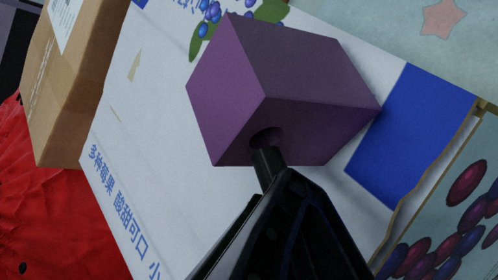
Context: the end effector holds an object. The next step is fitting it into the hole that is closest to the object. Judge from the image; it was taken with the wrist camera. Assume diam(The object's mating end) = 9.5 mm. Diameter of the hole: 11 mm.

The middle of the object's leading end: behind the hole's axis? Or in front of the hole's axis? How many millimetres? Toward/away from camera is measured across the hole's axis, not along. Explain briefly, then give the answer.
Leading end at (265, 154), hole at (266, 138)
Gap along the axis ≈ 4.0 mm
Pushed straight in, it lands at (260, 143)
Its miss has a component of 2.6 px away from the viewer
Scale that way ≈ 1.66 px/mm
Offset = 2.6 / 1.66 = 1.6 mm
Answer: Behind, 1.6 mm

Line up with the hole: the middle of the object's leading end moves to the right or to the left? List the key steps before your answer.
Leading end at (265, 154), hole at (266, 138)
Gap along the axis ≈ 4.0 mm
Pushed straight in, it lands at (260, 143)
Its miss has a component of 7.4 px to the left
Scale that way ≈ 3.34 px/mm
Offset = 7.4 / 3.34 = 2.2 mm
Answer: Right
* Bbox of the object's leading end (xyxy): [251, 145, 279, 162]
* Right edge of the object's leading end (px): (279, 148)
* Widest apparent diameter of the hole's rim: 37 px
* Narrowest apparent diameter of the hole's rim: 18 px
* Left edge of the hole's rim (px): (249, 145)
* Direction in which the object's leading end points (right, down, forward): [-0.31, -0.80, 0.51]
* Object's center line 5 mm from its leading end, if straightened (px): (271, 168)
